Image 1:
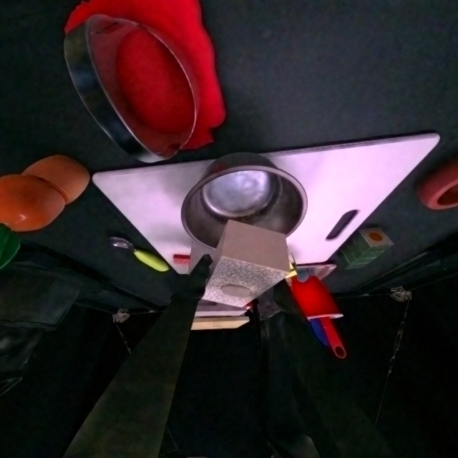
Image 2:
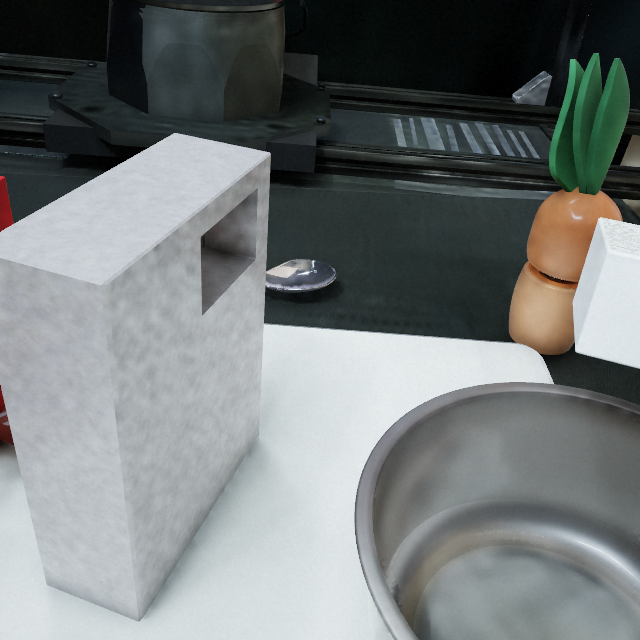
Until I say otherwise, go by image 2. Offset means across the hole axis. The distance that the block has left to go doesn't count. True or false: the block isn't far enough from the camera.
True

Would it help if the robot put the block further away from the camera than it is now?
Yes

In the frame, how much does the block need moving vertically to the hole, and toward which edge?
13 mm, toward the bottom edge
